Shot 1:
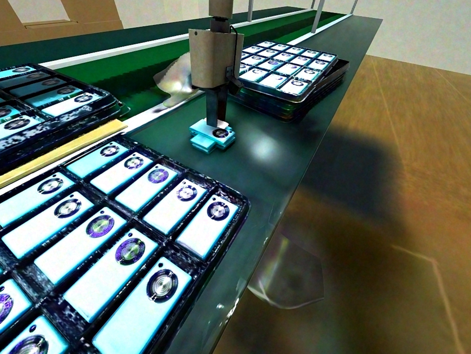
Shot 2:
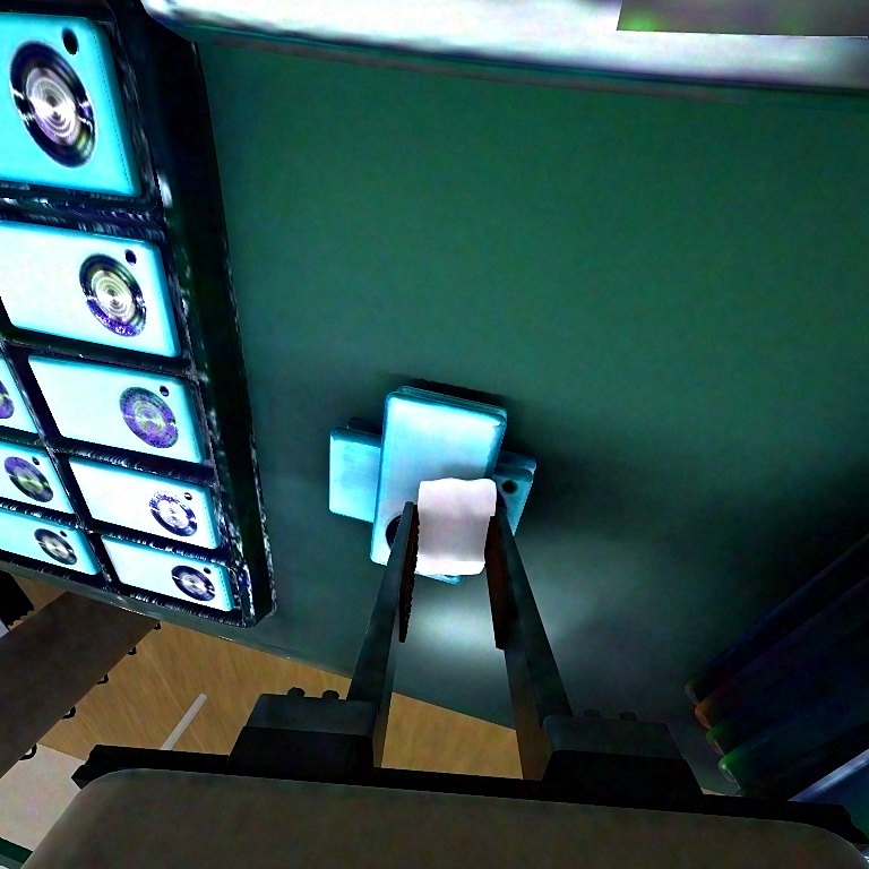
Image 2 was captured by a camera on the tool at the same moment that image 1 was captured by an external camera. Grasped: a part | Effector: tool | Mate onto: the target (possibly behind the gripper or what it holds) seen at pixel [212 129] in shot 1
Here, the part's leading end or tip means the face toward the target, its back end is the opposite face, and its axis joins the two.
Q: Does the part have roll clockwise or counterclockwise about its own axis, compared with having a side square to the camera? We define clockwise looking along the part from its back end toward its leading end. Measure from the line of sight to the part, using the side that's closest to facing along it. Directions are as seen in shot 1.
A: clockwise
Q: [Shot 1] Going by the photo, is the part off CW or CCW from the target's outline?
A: It's off 6° CCW.
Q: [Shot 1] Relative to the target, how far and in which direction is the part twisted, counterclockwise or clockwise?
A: It's twisted 6° counterclockwise.
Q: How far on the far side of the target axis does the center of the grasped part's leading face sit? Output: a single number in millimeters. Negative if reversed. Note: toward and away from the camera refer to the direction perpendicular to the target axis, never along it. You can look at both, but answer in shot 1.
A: 12
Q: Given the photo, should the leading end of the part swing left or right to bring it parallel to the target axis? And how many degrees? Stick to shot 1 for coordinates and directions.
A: right, 8°
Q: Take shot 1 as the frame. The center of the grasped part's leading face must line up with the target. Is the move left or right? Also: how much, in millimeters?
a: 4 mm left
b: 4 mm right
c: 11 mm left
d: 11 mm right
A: c
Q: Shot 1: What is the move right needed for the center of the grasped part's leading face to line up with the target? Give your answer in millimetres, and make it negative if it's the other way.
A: -11
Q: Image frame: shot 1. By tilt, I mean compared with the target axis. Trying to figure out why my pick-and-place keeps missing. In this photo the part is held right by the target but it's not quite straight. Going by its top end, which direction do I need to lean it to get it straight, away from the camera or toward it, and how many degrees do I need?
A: Toward the camera, 5°
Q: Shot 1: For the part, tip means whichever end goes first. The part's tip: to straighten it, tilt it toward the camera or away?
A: Away, by 5°.
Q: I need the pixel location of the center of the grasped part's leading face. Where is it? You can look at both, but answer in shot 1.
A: (216, 123)
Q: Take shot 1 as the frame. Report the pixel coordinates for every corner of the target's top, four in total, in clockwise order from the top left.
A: (188, 127), (202, 118), (235, 131), (223, 142)
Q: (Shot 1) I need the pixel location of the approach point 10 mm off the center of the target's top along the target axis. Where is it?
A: (211, 125)
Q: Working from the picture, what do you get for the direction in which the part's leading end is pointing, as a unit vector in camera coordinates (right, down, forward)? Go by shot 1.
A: [-0.19, 0.73, 0.65]
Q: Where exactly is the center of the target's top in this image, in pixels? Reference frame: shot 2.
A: (427, 503)
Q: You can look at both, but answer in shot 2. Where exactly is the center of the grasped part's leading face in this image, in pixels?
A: (454, 527)
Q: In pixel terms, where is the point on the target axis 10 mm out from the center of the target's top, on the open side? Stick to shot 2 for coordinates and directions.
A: (423, 516)
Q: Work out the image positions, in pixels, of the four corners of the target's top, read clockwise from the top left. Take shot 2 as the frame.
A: (386, 396), (505, 422), (459, 587), (370, 562)
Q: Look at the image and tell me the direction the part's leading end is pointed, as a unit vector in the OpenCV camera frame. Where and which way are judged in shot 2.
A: [0.04, -0.49, 0.87]
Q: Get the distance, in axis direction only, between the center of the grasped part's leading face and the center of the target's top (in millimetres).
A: 11 mm
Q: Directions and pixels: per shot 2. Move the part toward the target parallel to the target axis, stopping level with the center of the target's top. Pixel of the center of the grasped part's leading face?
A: (457, 513)
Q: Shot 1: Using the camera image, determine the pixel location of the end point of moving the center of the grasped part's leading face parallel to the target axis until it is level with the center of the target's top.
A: (216, 126)
